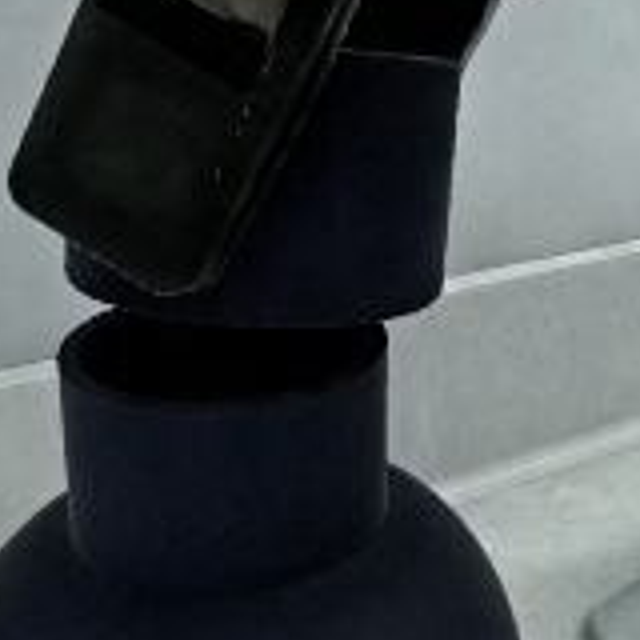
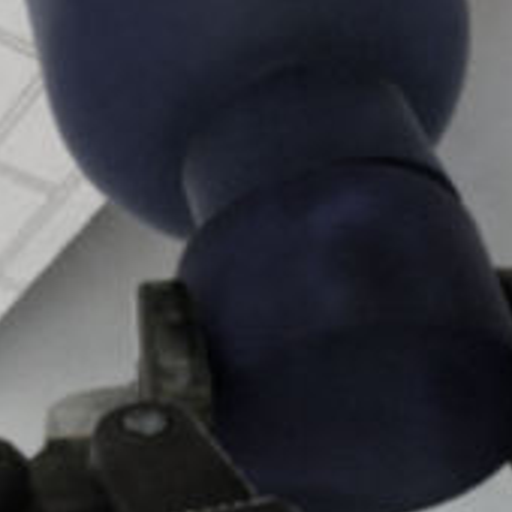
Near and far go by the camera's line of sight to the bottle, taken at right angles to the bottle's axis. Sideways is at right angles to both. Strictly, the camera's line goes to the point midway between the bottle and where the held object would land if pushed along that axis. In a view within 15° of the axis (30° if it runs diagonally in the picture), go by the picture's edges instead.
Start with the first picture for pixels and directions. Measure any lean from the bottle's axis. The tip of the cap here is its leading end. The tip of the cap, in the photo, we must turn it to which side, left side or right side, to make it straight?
right
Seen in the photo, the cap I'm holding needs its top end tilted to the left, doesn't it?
Yes
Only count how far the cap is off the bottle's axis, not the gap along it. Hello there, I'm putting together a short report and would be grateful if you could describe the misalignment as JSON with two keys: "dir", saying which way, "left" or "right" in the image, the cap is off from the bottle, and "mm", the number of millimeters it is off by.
{"dir": "right", "mm": 4}
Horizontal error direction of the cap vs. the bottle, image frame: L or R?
R
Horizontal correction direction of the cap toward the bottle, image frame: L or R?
L
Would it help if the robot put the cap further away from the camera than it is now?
No
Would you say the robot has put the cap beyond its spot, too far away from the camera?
Yes
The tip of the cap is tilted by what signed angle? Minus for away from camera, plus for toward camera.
+7°
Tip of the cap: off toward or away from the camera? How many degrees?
Toward, 7°
